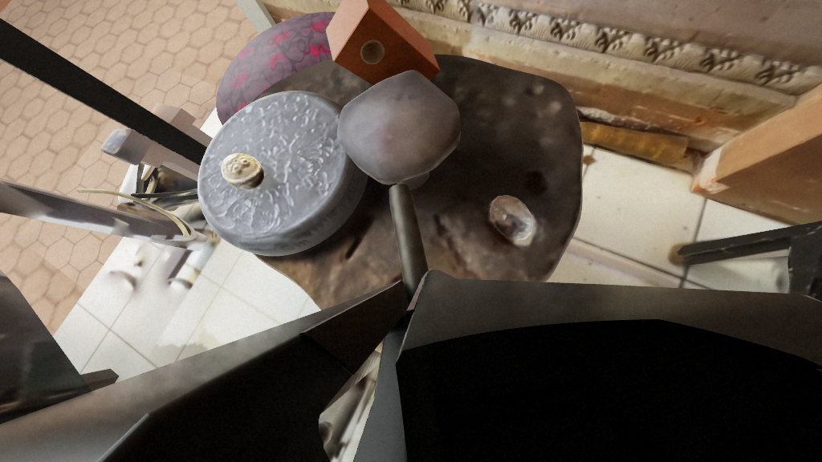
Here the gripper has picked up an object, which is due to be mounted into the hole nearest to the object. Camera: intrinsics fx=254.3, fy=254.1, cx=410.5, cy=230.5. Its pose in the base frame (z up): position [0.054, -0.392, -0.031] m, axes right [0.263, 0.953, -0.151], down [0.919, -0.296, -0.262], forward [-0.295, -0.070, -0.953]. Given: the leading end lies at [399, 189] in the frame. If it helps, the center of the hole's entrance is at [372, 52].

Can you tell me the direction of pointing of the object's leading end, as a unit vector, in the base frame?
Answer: [-1.00, 0.07, -0.06]

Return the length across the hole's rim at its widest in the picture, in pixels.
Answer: 22 px

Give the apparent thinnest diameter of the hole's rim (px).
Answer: 20 px

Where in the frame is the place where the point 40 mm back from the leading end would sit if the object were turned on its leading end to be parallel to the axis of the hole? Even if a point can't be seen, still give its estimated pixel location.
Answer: [426, 284]

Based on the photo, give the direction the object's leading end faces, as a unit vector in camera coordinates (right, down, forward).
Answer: [-0.19, -0.92, 0.34]

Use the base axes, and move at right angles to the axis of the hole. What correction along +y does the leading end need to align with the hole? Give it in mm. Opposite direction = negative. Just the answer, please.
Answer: 6.2

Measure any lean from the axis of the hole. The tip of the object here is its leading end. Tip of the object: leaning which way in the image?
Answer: Right

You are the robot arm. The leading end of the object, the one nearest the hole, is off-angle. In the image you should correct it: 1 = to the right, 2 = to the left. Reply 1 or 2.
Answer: 2

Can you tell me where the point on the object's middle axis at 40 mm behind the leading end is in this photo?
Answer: [418, 285]

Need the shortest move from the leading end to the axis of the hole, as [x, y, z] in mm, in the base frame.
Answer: [0.0, 6.2, -0.4]

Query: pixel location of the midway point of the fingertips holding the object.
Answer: [418, 291]

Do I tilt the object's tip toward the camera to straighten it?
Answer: Yes.

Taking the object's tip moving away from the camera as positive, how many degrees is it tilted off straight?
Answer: 3°

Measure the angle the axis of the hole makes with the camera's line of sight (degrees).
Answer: 37°

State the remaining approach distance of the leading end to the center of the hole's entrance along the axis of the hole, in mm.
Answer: 76.7 mm

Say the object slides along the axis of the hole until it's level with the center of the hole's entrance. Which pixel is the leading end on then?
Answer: [360, 56]

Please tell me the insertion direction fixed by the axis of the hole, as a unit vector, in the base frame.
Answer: [-1.00, 0.00, 0.00]
